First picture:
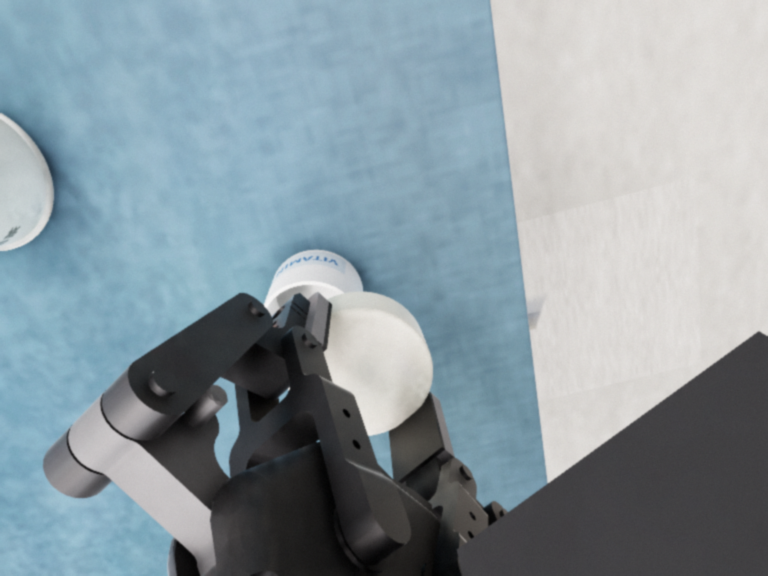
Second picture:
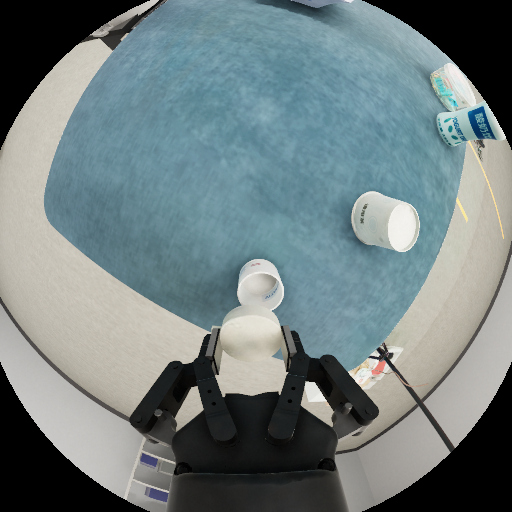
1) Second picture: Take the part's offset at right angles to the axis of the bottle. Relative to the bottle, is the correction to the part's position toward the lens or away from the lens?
Toward the lens
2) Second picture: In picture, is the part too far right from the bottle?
No
